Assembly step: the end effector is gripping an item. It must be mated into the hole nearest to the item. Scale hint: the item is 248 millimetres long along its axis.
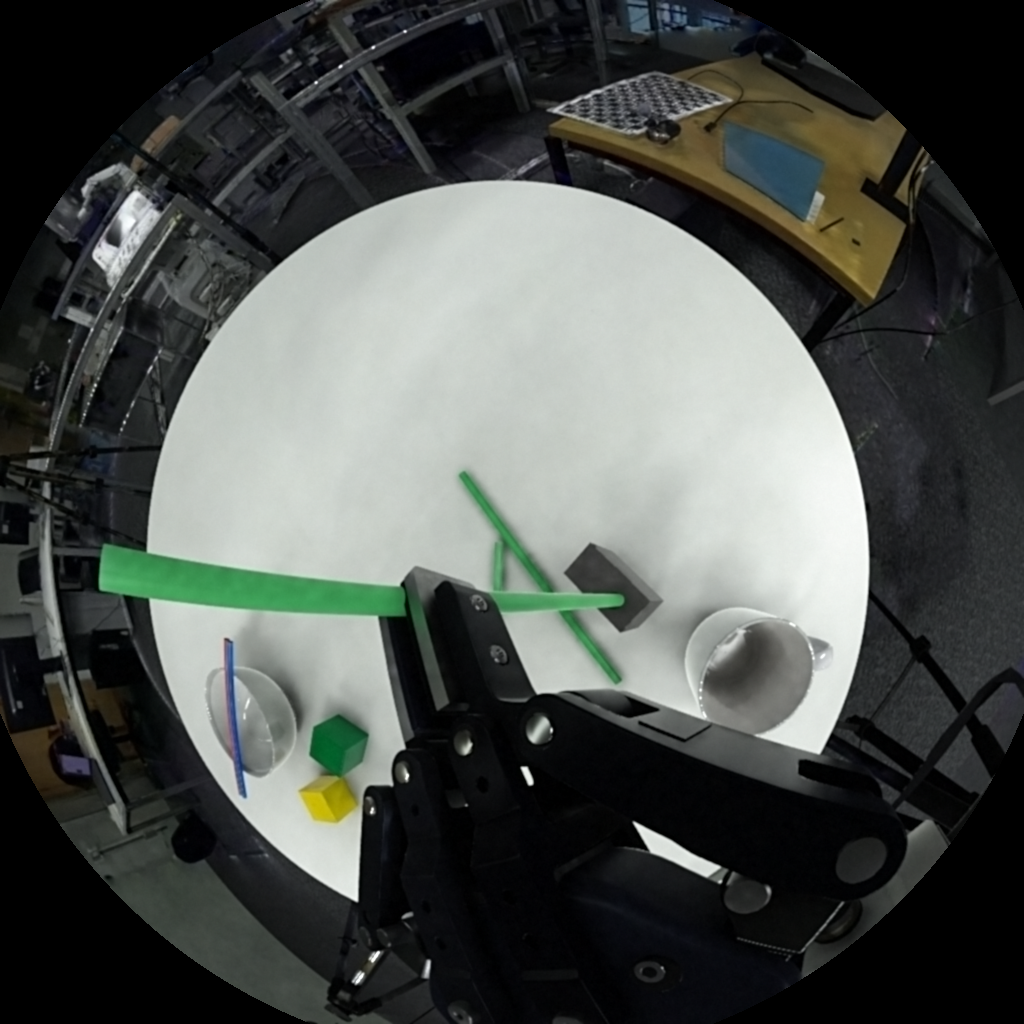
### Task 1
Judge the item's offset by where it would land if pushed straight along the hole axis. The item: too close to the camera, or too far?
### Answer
Too close
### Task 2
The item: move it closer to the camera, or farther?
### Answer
Farther
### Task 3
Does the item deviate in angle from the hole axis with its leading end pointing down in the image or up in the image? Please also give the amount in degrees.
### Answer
Up, 0.9 degrees
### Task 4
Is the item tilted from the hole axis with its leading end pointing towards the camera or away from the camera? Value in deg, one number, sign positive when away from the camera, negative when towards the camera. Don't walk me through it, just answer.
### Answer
-1.3
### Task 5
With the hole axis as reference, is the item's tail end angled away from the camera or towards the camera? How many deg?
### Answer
Away, 1.3 degrees
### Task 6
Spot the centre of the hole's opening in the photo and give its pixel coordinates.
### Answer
(614, 600)
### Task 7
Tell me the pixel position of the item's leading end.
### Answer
(618, 600)
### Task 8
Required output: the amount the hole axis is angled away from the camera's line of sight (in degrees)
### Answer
16.8 degrees
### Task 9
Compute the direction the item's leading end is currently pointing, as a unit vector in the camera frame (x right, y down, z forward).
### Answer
[0.55, 0.20, 0.81]
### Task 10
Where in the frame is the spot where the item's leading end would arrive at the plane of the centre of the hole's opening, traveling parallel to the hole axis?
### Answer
(620, 600)
